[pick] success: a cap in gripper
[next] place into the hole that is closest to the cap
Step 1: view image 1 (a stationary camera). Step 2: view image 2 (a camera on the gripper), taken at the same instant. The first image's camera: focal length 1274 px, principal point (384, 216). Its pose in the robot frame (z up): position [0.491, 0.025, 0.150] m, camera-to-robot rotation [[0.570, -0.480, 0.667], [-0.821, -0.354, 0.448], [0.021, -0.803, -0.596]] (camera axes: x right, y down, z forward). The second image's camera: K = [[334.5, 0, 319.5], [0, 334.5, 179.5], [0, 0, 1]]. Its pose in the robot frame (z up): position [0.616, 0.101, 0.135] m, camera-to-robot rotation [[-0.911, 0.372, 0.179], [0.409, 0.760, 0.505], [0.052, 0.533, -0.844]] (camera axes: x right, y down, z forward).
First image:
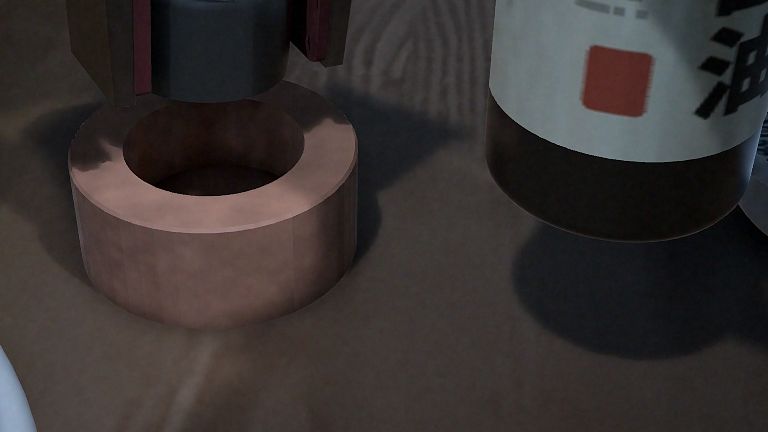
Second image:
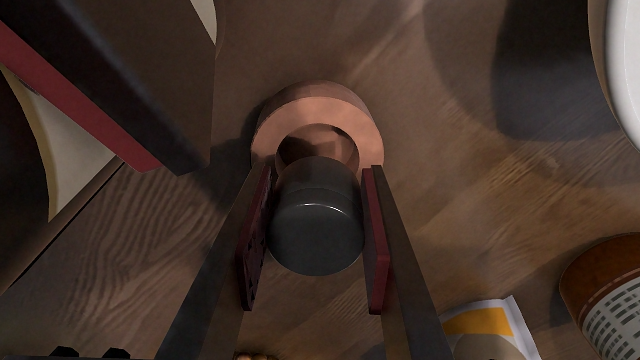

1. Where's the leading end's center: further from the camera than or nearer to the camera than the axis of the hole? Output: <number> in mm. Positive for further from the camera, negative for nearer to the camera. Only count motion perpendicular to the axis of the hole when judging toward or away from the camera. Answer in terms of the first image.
4.2
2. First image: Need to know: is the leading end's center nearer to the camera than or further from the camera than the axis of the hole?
further
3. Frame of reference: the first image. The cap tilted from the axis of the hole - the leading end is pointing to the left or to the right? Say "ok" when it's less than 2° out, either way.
left
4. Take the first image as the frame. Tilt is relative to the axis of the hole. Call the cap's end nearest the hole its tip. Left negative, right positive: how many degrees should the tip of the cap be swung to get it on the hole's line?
4.6°
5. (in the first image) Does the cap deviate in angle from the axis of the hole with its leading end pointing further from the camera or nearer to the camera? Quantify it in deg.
nearer, 0.6°
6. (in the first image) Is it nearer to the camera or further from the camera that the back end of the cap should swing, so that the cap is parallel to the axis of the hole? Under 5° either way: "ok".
ok
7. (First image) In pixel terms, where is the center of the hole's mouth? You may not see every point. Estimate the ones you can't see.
(214, 143)
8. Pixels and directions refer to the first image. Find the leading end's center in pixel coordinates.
(202, 58)
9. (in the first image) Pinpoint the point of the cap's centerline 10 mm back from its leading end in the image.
(203, 9)
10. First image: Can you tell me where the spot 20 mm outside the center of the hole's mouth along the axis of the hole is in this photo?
(207, 49)
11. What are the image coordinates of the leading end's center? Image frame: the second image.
(317, 193)
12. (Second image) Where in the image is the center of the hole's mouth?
(317, 162)
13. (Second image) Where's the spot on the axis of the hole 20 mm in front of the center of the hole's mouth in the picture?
(320, 190)
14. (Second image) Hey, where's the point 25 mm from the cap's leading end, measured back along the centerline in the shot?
(314, 239)
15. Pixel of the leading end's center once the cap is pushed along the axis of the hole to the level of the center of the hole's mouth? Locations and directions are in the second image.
(315, 171)
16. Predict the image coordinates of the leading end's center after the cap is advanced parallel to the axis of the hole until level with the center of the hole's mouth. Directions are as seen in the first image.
(208, 131)
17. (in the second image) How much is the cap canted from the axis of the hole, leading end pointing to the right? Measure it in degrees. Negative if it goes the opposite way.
4.4
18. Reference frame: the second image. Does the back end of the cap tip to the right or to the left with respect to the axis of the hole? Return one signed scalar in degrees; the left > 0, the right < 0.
4.4
